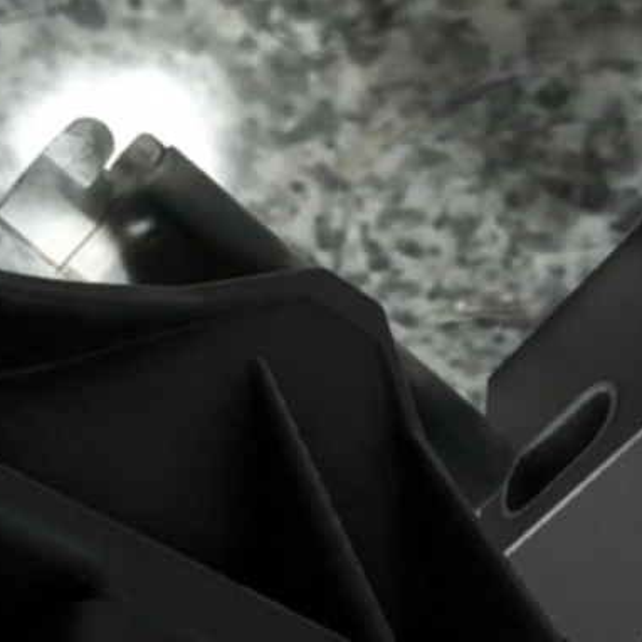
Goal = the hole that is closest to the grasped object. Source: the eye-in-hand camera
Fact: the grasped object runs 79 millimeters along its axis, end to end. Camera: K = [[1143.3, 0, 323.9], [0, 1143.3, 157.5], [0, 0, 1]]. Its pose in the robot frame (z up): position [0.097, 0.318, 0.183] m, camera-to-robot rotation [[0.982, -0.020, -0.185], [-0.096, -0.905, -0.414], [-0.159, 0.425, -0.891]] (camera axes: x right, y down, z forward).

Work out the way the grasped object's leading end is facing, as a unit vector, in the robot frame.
[0.67, -0.74, -0.01]
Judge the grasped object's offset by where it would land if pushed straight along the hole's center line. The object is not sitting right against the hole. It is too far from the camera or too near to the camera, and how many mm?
Too near to the camera, by 5.0 mm.
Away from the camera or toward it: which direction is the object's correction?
Away from the camera.
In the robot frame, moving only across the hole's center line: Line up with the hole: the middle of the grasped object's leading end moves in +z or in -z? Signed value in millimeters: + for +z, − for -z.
-12.2
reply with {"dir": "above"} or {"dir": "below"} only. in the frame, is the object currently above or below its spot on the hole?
{"dir": "below"}
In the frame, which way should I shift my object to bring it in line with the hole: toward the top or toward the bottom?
top
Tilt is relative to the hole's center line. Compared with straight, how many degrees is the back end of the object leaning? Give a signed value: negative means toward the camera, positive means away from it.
-5°
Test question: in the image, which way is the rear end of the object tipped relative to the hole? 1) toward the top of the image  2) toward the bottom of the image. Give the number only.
1
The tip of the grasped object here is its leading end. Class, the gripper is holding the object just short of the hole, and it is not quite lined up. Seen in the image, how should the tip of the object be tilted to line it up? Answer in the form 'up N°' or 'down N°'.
up 6°
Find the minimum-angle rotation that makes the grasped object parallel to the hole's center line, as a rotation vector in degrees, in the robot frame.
[-1, -1, 8]
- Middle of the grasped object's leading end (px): [462, 499]
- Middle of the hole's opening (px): [556, 447]
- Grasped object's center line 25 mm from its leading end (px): [338, 396]
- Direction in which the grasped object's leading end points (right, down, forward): [0.74, 0.65, 0.19]
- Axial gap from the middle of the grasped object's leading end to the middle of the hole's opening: 10.7 mm
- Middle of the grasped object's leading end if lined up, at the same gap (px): [501, 410]
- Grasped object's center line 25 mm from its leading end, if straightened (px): [323, 408]
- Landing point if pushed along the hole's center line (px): [519, 536]
